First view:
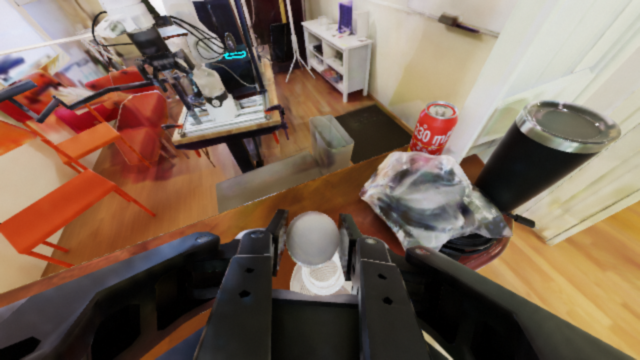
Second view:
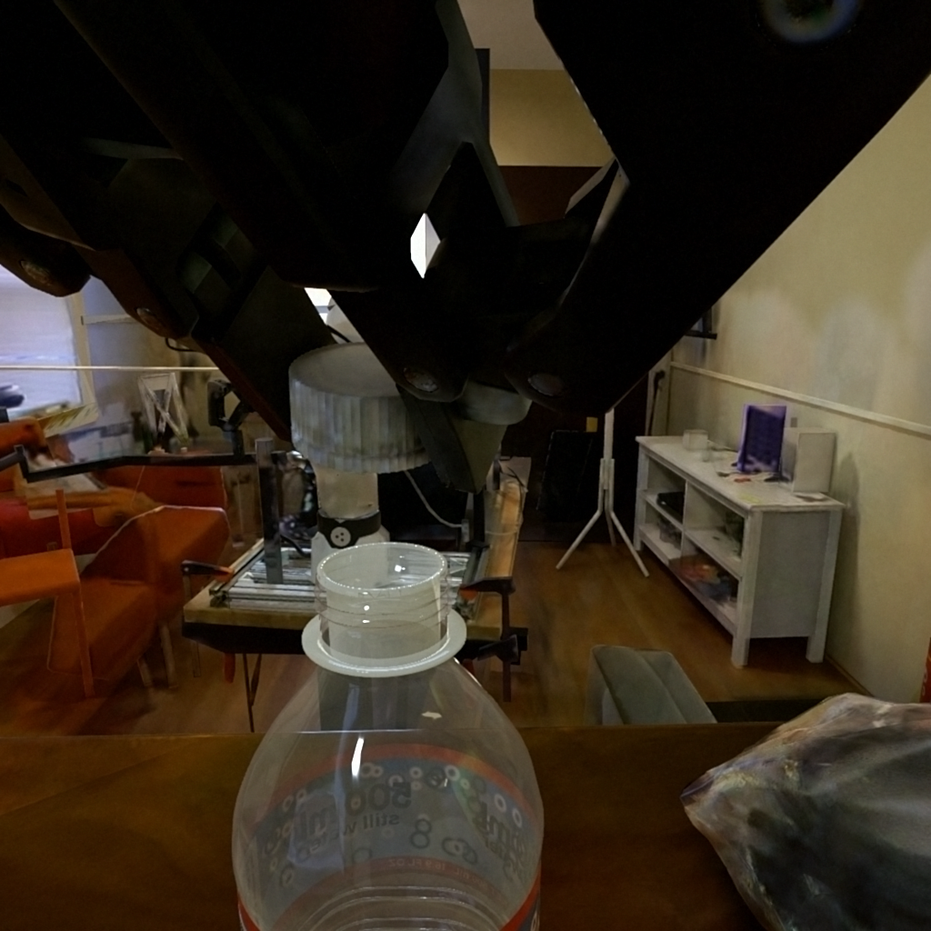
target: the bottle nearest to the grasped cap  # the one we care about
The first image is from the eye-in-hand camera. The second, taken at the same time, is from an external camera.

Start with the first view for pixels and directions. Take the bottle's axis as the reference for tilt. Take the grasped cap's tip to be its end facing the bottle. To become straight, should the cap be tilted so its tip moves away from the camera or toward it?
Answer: It should be tilted so its tip moves toward the camera.
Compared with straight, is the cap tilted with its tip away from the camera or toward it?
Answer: It's tilted with its tip away from the camera.
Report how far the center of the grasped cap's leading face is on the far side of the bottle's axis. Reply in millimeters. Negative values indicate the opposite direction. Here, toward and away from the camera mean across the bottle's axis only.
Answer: 7
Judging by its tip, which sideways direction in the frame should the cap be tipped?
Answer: Right
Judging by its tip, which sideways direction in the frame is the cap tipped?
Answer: Left
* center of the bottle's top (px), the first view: [322, 264]
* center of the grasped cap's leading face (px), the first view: [312, 241]
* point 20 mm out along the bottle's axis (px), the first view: [320, 253]
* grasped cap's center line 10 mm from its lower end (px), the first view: [312, 238]
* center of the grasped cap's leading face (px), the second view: [372, 437]
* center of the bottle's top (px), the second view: [382, 564]
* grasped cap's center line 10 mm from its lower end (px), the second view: [371, 389]
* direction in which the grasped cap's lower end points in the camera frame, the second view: [-0.05, 0.88, 0.48]
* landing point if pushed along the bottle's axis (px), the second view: [376, 551]
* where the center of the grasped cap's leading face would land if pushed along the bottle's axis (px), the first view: [316, 255]
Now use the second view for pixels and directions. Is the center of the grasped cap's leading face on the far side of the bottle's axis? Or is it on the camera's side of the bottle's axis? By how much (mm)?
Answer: far side, 7 mm
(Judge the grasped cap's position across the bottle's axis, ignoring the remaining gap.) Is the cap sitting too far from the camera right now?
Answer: Yes
